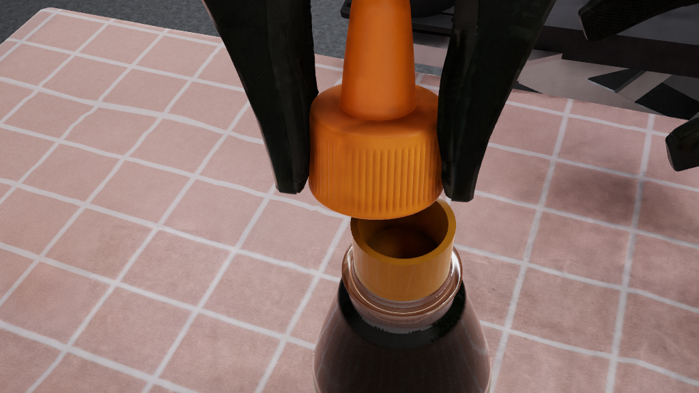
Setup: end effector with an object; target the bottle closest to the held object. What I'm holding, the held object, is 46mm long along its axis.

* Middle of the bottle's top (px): [403, 222]
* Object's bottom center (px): [375, 181]
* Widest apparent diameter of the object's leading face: 135 px
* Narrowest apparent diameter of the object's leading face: 72 px
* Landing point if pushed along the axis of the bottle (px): [376, 212]
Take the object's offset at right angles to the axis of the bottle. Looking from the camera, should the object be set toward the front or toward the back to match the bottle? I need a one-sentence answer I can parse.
It should be set toward the front.
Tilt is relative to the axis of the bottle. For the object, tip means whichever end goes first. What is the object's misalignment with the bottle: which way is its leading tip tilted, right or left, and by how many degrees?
Left, 1.8 degrees
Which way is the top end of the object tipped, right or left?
It's tipped right.
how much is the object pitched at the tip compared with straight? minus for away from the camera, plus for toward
+14.2°
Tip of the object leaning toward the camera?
Yes
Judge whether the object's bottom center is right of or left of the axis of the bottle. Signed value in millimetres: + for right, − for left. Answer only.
-6.3
